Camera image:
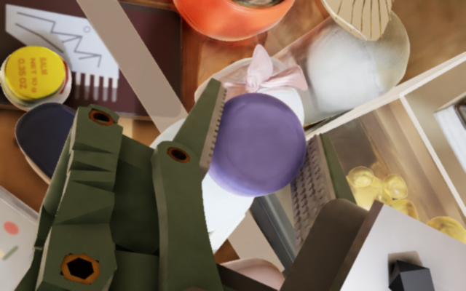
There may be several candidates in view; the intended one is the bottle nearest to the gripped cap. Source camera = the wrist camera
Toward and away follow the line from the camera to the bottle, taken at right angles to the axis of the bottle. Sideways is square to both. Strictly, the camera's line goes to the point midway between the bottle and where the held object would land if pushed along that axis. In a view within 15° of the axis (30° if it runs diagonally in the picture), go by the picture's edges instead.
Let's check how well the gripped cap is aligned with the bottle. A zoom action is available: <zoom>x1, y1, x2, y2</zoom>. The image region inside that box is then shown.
<zoom>160, 60, 340, 240</zoom>
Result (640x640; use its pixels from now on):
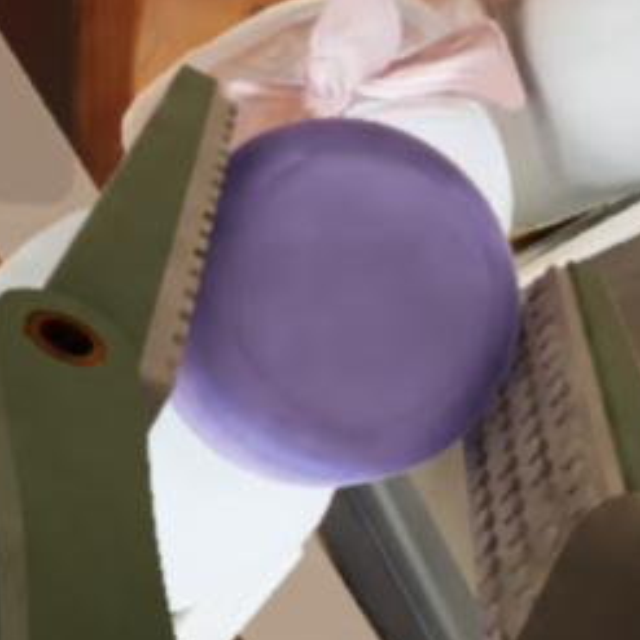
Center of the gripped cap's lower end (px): [314, 313]
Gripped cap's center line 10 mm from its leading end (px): [339, 299]
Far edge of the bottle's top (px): [363, 282]
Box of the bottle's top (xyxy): [125, 211, 382, 478]
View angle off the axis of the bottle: 24 deg
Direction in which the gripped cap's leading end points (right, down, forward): [-0.25, 0.17, 0.95]
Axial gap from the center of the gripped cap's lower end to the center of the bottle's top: 29 mm

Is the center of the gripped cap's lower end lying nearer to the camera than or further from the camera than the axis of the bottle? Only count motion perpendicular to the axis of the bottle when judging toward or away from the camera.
Nearer

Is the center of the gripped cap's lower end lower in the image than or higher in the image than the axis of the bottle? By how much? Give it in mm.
0 mm

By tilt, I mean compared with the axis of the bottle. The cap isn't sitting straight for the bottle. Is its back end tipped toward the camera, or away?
Toward

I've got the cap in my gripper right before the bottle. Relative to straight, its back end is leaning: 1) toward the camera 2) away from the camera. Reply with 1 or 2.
1
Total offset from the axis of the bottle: 4 mm
